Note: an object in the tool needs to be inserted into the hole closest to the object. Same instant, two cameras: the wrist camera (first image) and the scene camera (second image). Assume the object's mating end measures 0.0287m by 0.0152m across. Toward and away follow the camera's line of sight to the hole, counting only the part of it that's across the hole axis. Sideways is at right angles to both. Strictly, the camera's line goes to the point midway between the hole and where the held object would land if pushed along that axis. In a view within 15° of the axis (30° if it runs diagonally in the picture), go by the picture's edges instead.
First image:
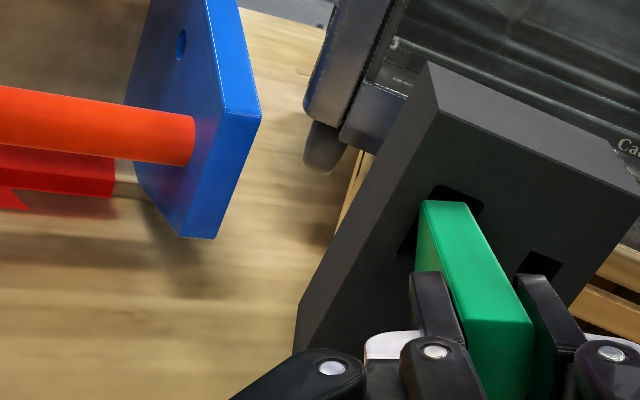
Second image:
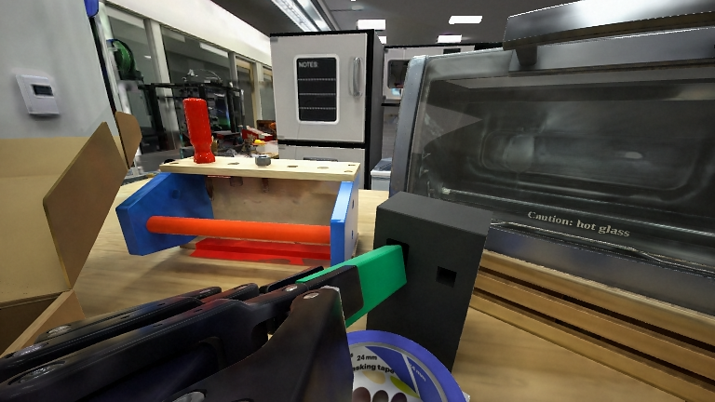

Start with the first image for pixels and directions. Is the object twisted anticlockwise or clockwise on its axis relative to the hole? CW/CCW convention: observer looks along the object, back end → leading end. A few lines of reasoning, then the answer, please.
Across its leading end, its midline runs from [416, 241] to [463, 244]
Matched to the hole, that would run from [419, 233] to [461, 252]
So it's rolled about 21° anticlockwise
Final answer: anticlockwise

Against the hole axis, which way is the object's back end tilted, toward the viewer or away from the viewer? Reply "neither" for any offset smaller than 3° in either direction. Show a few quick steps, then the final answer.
If it were straight, the object would be seen about 33° from end-on
It's seen about 20° from end-on
Its back end leans 33 - 20 = 13° toward the viewer, so its leading end points away from the viewer
Final answer: toward

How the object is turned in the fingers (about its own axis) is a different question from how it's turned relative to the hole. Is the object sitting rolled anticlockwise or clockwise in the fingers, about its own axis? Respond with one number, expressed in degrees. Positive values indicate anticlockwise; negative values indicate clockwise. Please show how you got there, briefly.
Across its leading end, its midline runs from [416, 241] to [463, 244]
Square in the fingers, that would run from [416, 242] to [463, 243]
So it's rolled about 2° clockwise
Final answer: -2

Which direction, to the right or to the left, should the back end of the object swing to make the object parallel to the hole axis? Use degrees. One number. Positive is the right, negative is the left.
-3

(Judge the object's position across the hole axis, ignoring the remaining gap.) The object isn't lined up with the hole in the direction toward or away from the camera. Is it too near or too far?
Too far
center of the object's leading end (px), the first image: [440, 242]
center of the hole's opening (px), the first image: [438, 230]
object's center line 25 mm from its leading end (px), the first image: [449, 270]
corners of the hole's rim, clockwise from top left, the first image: [437, 182], [486, 203], [440, 275], [393, 257]
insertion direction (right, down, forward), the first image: [0.05, -0.49, 0.87]
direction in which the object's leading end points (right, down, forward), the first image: [0.05, -0.27, 0.96]
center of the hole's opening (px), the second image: [395, 259]
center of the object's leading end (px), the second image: [395, 264]
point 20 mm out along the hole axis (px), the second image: [384, 272]
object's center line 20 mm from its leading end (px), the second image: [382, 271]
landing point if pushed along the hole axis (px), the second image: [396, 262]
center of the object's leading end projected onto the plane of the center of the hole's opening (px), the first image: [439, 237]

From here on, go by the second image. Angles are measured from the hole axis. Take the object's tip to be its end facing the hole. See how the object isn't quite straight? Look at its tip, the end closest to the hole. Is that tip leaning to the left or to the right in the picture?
Right

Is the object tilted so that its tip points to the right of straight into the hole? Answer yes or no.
yes
